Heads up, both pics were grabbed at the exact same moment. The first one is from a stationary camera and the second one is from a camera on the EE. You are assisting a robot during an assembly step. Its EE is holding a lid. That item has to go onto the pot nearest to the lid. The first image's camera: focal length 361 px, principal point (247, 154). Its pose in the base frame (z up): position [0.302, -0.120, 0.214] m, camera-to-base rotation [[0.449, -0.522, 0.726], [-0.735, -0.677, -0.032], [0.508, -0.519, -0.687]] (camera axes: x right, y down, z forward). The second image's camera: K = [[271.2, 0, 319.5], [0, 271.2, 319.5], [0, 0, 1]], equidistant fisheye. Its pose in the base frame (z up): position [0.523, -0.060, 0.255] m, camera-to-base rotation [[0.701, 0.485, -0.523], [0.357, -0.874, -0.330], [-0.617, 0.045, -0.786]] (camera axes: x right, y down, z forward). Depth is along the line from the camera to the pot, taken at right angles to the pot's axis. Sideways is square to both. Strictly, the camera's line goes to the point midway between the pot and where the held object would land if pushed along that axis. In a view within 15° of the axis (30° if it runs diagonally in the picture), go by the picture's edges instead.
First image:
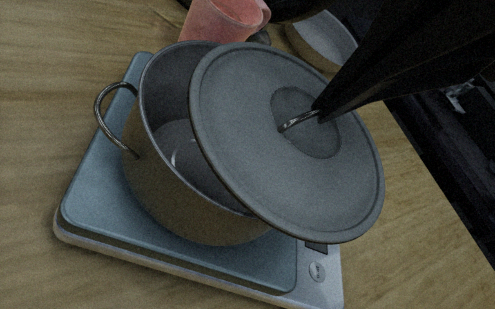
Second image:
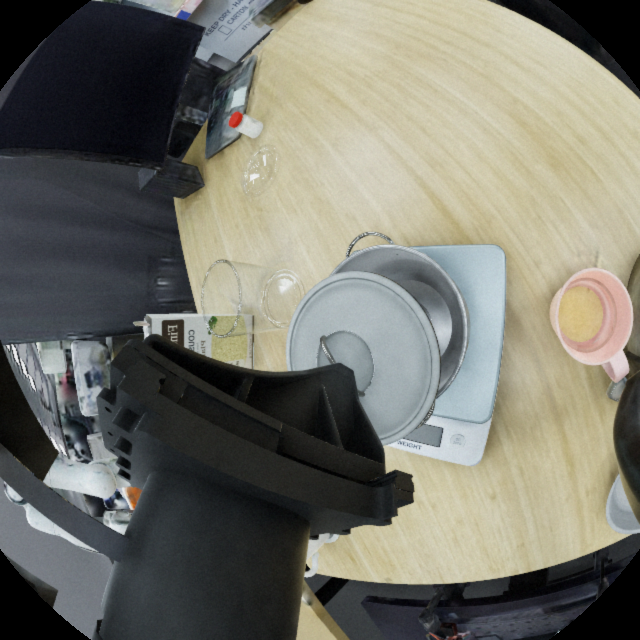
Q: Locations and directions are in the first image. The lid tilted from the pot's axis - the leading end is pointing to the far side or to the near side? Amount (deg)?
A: far side, 1.1 degrees
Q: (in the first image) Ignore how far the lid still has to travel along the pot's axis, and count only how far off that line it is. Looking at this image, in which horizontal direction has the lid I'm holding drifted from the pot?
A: To the right.
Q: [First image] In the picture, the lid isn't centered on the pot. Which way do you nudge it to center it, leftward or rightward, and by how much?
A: Leftward, 23.9 mm
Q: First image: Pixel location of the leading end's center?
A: (293, 133)
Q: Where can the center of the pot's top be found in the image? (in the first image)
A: (246, 119)
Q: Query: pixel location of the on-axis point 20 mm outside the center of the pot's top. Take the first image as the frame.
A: (265, 97)
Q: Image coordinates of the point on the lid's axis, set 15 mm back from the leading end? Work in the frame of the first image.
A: (311, 117)
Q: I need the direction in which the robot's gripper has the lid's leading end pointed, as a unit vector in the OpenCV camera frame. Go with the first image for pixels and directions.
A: [-0.50, 0.51, 0.70]
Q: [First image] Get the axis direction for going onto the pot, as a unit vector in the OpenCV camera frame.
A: [-0.51, 0.52, 0.69]
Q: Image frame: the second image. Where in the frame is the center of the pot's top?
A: (380, 331)
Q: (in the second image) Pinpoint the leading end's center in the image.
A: (352, 362)
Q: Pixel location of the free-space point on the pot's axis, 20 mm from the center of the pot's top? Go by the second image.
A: (367, 333)
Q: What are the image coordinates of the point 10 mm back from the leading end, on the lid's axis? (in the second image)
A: (344, 364)
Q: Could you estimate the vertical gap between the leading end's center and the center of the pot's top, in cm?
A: 1.64 cm
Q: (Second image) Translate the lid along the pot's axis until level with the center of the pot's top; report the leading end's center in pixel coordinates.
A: (364, 358)
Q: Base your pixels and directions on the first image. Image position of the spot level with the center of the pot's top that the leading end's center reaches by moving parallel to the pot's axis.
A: (276, 150)
